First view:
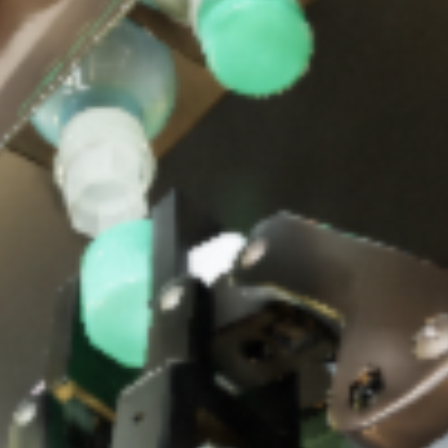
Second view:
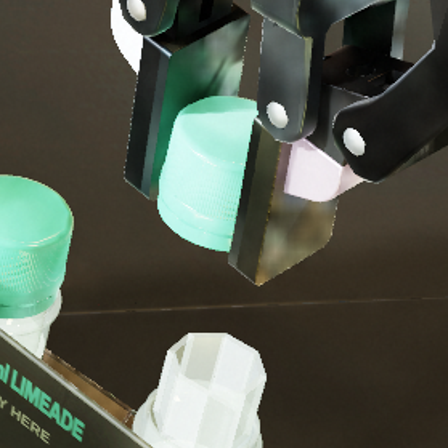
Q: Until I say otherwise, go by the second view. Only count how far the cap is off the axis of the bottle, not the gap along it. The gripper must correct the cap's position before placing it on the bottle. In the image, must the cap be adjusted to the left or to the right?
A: To the right

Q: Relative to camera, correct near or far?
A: Near

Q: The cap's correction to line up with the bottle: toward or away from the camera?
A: Toward

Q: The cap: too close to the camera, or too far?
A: Too far
